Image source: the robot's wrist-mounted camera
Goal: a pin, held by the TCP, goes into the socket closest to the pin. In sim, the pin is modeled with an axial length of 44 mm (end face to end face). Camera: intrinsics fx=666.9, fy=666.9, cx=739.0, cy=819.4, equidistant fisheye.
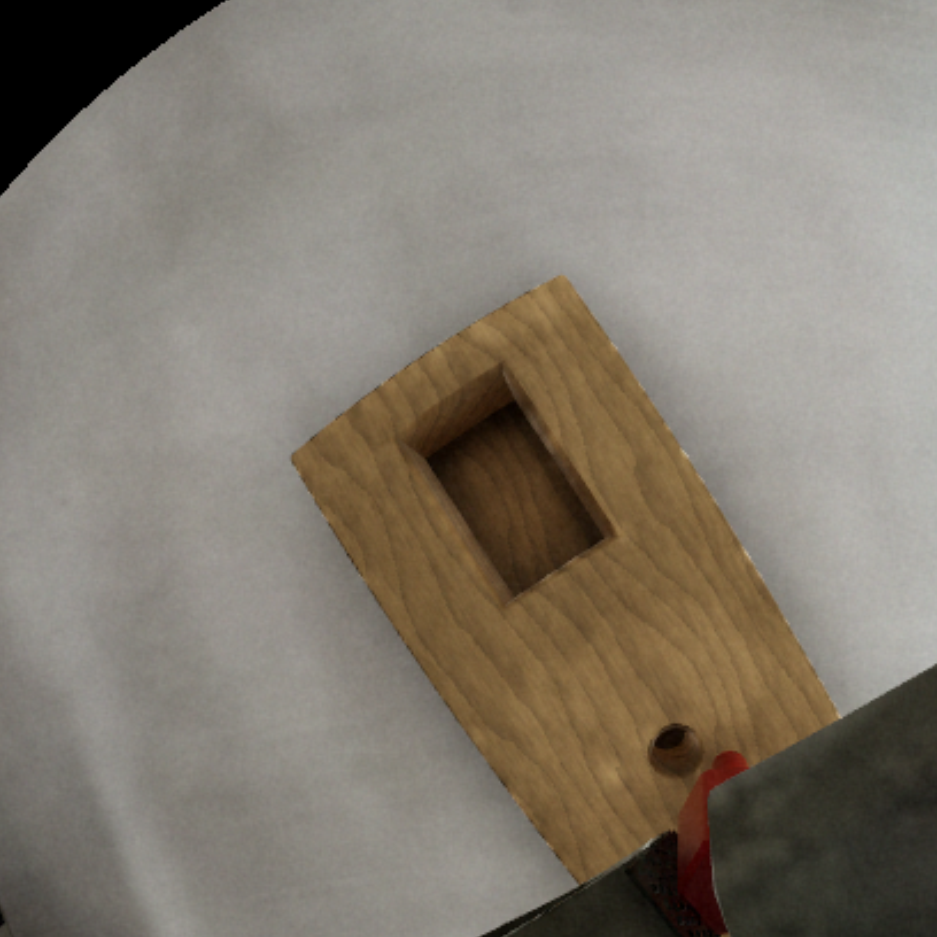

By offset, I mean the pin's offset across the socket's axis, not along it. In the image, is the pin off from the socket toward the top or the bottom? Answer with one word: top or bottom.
bottom

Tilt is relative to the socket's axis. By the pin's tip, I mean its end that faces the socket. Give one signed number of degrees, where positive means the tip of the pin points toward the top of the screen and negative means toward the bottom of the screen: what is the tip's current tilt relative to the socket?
11.2

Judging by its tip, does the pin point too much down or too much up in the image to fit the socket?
up

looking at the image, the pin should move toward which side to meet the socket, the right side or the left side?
the left side

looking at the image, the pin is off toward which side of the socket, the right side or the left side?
the right side

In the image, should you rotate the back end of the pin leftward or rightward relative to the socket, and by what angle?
Rightward, 6.8°
